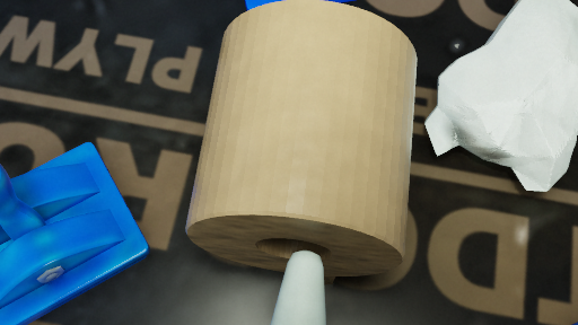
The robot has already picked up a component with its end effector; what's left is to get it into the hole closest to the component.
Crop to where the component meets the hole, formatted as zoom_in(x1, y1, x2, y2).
zoom_in(230, 105, 450, 325)
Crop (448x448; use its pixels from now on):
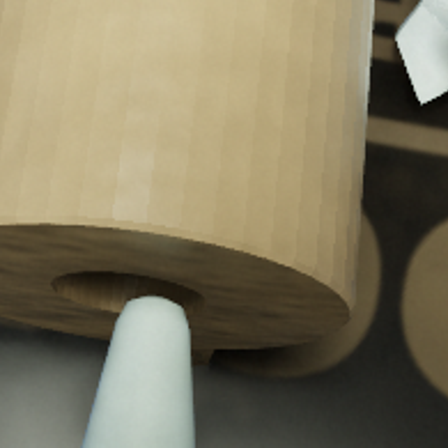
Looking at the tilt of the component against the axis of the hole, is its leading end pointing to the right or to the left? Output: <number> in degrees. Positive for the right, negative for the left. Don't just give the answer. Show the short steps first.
Leading end at [155, 299]
10 mm back along its center line: [143, 411]
If it were straight, that would be at [142, 411]
The difference has a component of 1.2 px to the right
At about 11.52 px/mm, that's 1.2 / 11.52 = 0.1 mm
Its tail end leans asin(0.1 / 10) = 1° that way, so its leading end points to the left
Answer: -1
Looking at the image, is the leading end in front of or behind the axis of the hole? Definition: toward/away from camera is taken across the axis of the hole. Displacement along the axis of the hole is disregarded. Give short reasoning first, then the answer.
Leading end at [155, 299], hole at [128, 294]
Gap along the axis ≈ 3.4 mm
Pushed straight in, it lands at [160, 263]
Its miss has a component of 34.9 px toward the viewer
Scale that way ≈ 2.77 px/mm
Offset = 34.9 / 2.77 = 12.6 mm
Answer: In front
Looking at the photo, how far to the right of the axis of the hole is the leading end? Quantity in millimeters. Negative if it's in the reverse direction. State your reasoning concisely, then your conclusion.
Leading end at [155, 299], hole at [128, 294]
Gap along the axis ≈ 3.4 mm
Pushed straight in, it lands at [160, 263]
Its miss has a component of 27.0 px to the right
Scale that way ≈ 10.52 px/mm
Offset = 27.0 / 10.52 = 2.6 mm
Answer: 2.6
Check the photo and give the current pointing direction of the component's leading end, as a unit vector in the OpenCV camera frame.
[0.12, -0.92, 0.38]
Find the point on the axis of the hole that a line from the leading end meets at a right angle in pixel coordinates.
[124, 328]
